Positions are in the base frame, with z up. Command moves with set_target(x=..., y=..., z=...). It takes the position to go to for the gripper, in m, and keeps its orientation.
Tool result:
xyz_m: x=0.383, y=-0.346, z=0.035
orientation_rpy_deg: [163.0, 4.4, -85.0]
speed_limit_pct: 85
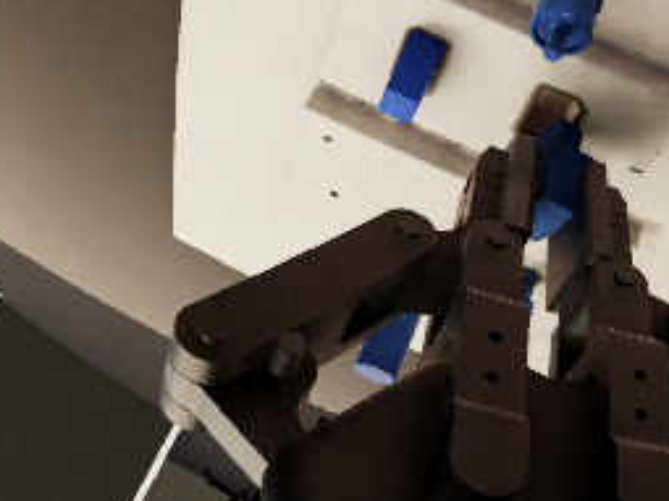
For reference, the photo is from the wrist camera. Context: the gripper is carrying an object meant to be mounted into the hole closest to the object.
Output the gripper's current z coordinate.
0.035 m
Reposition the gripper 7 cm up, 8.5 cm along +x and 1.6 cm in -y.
set_target(x=0.468, y=-0.362, z=0.105)
